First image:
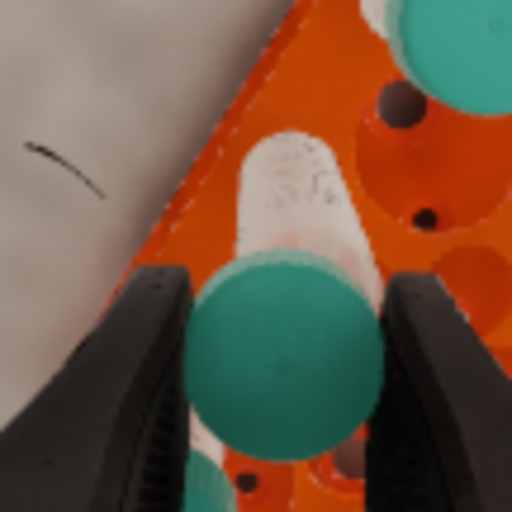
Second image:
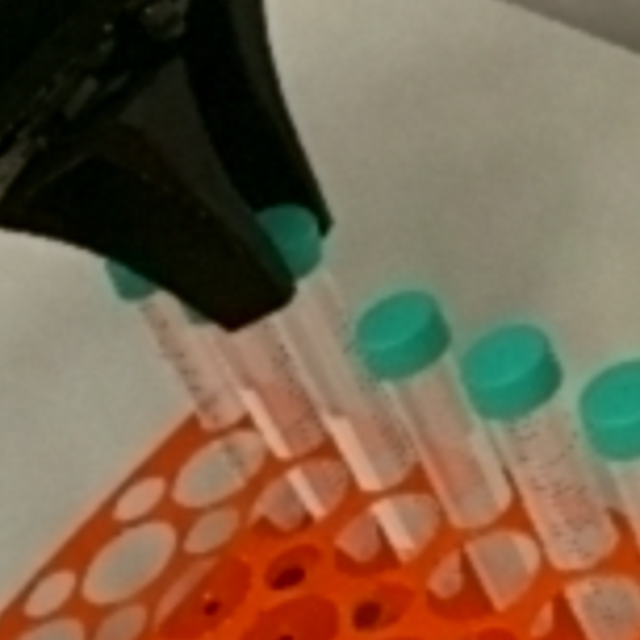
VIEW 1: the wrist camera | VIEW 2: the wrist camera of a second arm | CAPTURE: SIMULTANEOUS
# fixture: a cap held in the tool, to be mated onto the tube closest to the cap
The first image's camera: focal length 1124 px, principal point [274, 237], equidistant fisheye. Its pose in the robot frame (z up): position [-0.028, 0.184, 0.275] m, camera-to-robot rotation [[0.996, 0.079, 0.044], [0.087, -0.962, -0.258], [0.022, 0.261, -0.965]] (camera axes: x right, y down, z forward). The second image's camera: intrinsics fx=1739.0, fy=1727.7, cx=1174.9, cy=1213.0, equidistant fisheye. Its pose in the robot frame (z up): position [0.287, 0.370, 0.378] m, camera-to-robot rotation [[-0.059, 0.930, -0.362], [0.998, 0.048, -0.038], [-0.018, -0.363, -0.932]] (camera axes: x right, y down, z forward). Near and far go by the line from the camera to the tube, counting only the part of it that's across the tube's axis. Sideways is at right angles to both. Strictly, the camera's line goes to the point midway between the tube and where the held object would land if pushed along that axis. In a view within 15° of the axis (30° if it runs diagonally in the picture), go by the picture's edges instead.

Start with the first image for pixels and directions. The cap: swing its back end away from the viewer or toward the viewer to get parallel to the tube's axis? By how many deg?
Away, 10°
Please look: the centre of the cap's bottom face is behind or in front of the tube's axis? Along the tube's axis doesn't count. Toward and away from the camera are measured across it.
Behind
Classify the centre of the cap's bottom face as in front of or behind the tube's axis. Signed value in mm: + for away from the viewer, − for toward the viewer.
+3
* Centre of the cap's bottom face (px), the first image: [282, 346]
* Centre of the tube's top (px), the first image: [308, 297]
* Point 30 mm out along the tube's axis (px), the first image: [325, 404]
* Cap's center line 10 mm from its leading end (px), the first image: [283, 365]
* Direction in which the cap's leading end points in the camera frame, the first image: [0.00, -0.08, 1.00]
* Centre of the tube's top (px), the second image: [299, 292]
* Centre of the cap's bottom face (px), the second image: [280, 263]
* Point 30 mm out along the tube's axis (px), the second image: [253, 196]
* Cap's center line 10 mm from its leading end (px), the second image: [272, 230]
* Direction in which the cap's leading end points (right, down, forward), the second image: [-0.16, 0.38, 0.91]
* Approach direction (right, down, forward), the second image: [0.02, 0.36, 0.93]
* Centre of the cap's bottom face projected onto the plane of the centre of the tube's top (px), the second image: [292, 286]
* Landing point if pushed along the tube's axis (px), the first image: [280, 323]
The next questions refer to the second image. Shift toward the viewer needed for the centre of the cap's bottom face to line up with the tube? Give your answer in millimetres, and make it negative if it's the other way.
+4
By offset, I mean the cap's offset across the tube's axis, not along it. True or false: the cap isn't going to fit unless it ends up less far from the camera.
True
